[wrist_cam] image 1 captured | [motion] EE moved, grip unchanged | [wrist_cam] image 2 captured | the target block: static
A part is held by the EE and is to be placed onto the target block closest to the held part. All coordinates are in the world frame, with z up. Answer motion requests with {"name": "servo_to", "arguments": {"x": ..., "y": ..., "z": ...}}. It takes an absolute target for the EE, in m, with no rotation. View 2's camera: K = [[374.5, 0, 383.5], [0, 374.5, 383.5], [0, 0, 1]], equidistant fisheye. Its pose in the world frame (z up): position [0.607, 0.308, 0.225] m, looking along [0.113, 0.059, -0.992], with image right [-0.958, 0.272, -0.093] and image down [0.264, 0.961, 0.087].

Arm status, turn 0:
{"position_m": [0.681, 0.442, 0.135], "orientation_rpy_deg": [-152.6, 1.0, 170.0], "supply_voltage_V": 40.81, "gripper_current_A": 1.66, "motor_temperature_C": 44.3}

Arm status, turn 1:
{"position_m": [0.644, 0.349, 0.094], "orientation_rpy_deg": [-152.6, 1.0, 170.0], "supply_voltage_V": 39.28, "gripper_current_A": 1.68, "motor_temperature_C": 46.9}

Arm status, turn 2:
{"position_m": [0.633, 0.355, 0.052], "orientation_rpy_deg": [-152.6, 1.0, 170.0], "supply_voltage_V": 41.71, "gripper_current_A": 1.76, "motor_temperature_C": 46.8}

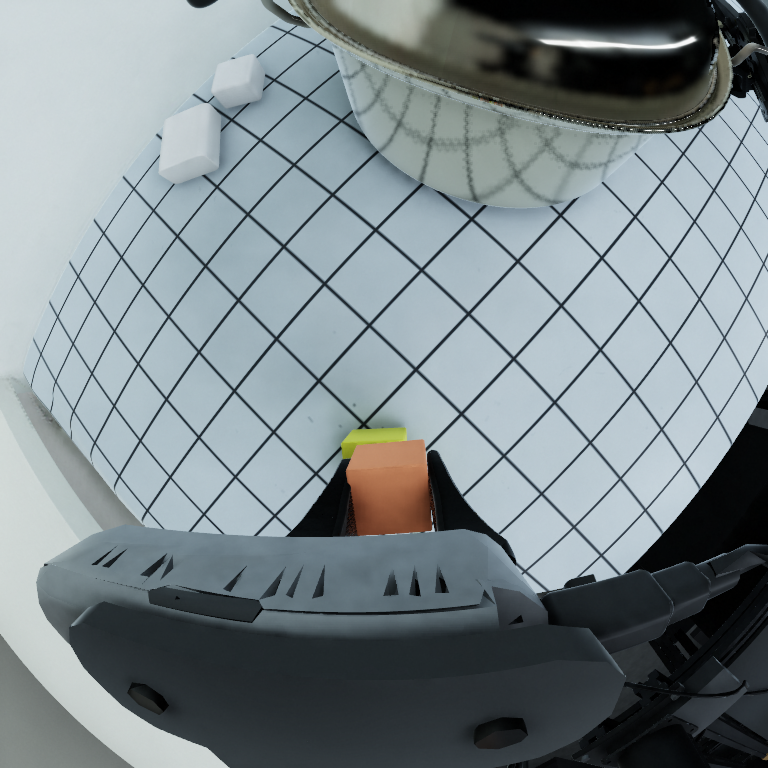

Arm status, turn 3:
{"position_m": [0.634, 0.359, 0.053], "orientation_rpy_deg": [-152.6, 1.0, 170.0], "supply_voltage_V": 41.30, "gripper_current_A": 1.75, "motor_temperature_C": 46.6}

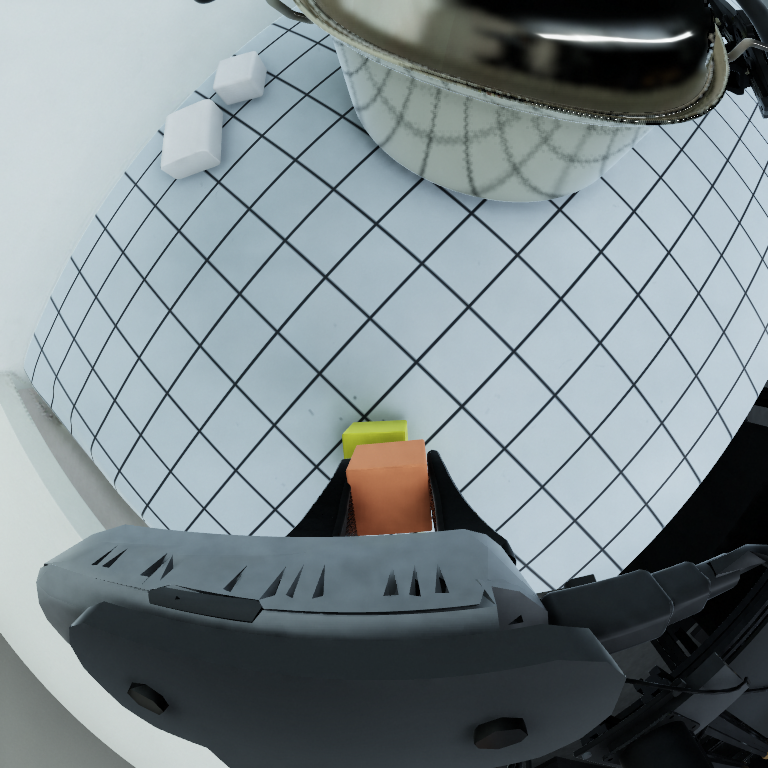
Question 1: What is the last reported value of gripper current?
1.75 A

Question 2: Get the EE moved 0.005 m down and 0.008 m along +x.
{"name": "servo_to", "arguments": {"x": 0.642, "y": 0.359, "z": 0.048}}

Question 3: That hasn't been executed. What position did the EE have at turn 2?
[0.633, 0.355, 0.052]
